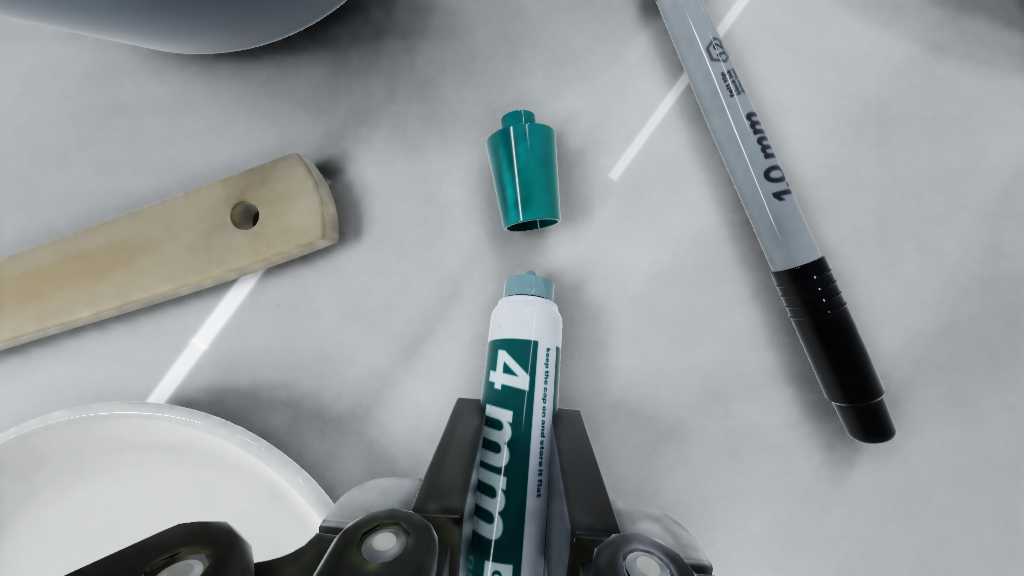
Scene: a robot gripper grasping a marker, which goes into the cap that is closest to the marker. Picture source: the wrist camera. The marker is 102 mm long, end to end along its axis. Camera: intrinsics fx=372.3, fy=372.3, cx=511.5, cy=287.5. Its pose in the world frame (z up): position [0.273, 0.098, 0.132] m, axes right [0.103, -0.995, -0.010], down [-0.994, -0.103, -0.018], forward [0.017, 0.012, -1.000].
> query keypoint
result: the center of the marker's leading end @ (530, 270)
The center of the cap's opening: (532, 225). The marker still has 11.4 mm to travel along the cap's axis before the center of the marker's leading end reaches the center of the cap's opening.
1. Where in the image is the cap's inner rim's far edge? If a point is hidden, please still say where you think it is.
(532, 229)

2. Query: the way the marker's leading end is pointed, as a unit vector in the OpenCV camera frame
[0.10, -0.93, 0.35]

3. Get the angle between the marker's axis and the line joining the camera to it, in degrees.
67°

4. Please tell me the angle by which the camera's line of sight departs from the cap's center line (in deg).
80°

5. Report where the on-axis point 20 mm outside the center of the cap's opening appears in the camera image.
(542, 302)

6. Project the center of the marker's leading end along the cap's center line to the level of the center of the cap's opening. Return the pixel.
(524, 226)

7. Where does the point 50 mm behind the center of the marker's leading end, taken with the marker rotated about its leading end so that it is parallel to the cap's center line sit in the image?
(556, 465)

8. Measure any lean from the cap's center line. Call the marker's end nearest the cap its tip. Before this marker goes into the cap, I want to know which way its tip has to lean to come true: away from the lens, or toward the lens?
Toward the lens

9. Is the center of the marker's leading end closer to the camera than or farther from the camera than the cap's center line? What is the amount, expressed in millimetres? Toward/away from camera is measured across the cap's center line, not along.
0 mm

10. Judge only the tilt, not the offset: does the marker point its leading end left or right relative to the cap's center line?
Right

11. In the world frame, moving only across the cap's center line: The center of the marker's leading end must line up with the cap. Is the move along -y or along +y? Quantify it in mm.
-y, 2 mm

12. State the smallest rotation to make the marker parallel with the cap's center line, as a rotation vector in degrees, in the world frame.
[5, -19, 13]

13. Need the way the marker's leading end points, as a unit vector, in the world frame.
[0.94, 0.00, -0.33]
